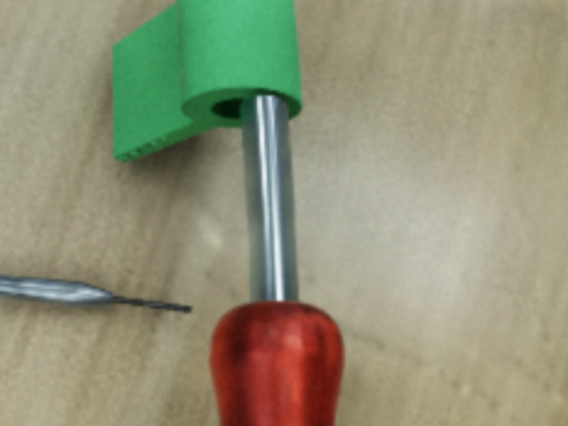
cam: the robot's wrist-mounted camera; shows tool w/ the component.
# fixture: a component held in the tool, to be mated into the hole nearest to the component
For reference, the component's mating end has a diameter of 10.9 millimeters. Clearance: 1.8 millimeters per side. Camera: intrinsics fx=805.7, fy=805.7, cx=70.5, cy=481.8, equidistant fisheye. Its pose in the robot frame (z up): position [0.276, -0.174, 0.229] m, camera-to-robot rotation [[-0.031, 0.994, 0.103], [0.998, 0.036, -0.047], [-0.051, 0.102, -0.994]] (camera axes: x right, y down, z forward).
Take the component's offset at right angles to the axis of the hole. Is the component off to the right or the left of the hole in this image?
The right
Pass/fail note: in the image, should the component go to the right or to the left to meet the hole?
To the left
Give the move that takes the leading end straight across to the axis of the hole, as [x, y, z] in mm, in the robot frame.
[0.1, -3.9, -7.4]
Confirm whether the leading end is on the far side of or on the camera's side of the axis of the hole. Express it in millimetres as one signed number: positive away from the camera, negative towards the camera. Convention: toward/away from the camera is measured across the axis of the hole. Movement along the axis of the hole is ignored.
-6.6
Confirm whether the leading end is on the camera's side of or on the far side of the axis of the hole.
Camera's side
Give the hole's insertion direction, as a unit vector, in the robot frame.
[-1.00, -0.03, 0.00]
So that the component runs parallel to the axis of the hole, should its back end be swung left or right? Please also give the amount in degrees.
1.2° left
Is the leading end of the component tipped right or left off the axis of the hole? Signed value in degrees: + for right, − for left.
-1.2
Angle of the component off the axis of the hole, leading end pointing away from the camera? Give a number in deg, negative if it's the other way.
6.8
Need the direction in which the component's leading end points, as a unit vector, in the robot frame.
[-0.99, -0.03, -0.12]
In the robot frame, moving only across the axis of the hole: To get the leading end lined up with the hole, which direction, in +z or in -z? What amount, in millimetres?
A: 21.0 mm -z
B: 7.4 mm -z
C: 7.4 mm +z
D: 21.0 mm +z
B
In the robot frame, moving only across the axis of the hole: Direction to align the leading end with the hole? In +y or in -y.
-y
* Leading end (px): x=263, y=105
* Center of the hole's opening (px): x=241, y=109
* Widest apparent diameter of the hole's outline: 62 px
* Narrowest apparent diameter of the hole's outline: 21 px
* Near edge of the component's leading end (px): x=263, y=94
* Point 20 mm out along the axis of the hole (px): x=245, y=188
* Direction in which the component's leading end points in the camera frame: [0.00, -1.00, 0.02]
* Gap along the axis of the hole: 1.6 mm
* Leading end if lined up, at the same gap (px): x=242, y=115
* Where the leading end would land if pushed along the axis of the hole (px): x=263, y=98
